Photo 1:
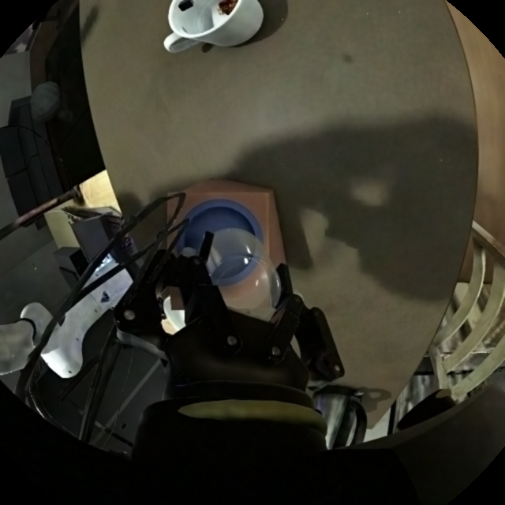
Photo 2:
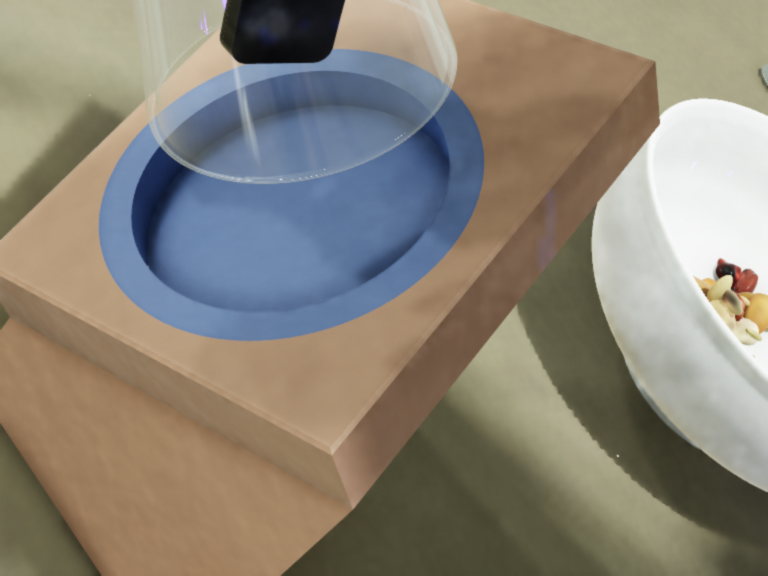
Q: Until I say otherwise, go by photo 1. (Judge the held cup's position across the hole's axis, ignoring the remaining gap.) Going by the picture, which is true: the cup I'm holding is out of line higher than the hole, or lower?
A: lower
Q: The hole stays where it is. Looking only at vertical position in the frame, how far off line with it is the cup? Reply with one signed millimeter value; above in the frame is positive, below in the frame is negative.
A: -22.8 mm
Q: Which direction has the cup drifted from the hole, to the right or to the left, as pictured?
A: It has drifted to the right.
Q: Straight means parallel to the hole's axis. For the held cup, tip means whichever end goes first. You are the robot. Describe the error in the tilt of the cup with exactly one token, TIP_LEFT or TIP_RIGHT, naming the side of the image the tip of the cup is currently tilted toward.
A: TIP_LEFT
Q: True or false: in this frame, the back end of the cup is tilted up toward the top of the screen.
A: False
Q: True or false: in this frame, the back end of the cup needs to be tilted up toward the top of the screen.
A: True
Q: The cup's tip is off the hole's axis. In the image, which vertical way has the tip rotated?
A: Up
